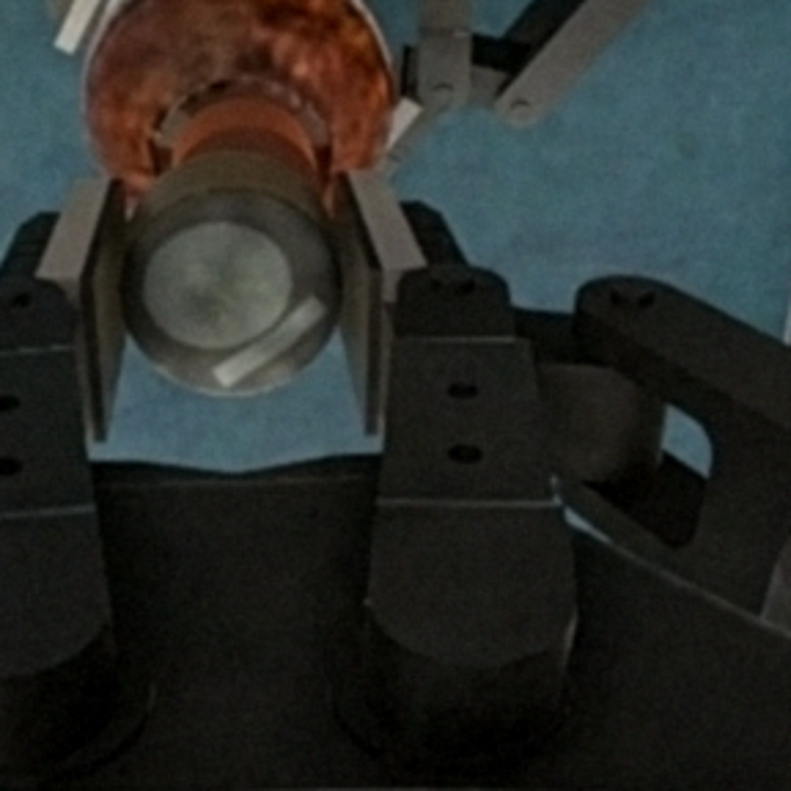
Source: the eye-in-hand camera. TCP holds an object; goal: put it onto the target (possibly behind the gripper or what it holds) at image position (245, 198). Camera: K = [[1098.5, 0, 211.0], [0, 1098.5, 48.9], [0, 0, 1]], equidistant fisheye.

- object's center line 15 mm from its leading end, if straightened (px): [232, 299]
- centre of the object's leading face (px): [230, 253]

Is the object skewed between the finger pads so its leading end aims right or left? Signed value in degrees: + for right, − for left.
0

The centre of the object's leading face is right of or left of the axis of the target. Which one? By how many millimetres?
left, 2.9 mm
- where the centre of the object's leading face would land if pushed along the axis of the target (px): [227, 197]

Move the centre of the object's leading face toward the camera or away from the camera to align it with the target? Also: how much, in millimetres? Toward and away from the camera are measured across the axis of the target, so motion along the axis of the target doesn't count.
away, 0.5 mm
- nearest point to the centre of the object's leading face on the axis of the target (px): [250, 255]
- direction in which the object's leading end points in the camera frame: [0.00, -0.14, 0.99]
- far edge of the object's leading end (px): [237, 350]

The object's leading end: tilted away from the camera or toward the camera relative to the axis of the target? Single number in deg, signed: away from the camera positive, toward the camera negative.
5

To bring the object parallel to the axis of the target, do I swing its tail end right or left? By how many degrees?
0 deg
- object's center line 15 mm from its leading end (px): [231, 290]
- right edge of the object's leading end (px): [336, 246]
